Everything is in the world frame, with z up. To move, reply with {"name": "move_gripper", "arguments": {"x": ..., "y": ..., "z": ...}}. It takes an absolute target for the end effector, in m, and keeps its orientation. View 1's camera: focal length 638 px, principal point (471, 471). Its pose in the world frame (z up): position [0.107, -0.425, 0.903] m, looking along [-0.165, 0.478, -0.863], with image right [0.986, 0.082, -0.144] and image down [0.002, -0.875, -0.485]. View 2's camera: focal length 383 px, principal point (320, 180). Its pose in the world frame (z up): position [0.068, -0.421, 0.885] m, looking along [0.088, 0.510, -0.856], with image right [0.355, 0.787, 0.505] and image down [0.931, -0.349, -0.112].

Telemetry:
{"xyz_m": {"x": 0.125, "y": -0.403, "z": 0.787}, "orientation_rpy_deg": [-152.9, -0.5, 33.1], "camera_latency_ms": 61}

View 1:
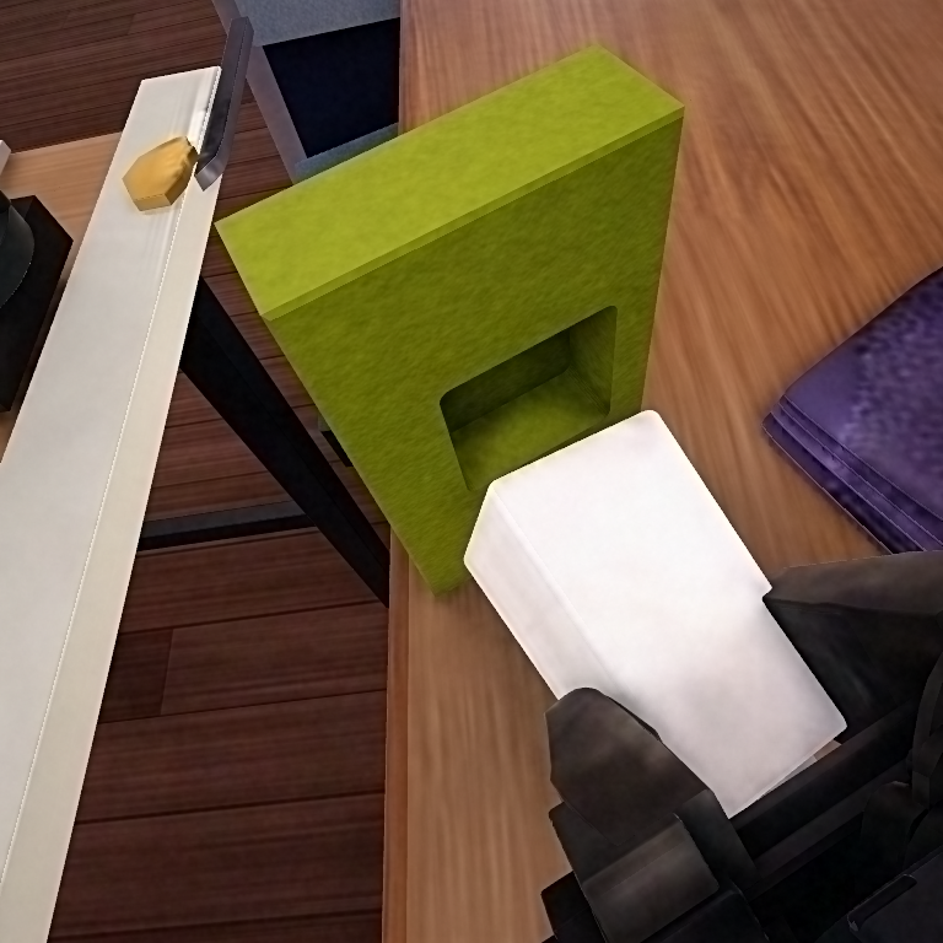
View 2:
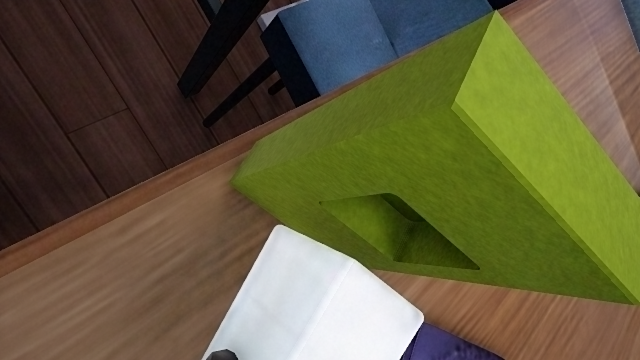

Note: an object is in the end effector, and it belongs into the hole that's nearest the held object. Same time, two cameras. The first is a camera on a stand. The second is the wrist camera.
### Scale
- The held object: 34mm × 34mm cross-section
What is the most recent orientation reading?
[-152.9, -0.5, 33.1]
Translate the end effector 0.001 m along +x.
{"name": "move_gripper", "arguments": {"x": 0.126, "y": -0.403, "z": 0.787}}
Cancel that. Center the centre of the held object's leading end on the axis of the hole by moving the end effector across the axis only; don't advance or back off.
{"name": "move_gripper", "arguments": {"x": 0.130, "y": -0.400, "z": 0.791}}
